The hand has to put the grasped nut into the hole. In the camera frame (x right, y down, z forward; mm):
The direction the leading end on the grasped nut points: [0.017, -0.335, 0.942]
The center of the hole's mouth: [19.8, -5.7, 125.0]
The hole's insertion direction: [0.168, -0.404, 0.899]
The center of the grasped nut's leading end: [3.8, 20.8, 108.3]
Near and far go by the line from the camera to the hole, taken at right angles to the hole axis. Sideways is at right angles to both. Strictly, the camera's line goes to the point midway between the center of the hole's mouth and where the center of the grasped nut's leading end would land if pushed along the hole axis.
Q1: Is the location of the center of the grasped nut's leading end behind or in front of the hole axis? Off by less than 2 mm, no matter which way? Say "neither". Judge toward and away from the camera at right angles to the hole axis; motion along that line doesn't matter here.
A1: behind
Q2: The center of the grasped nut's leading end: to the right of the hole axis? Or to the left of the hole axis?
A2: left
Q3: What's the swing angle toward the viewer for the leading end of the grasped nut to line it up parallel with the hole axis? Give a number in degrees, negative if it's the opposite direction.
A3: 6
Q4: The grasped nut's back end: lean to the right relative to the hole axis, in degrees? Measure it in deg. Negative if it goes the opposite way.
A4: 8
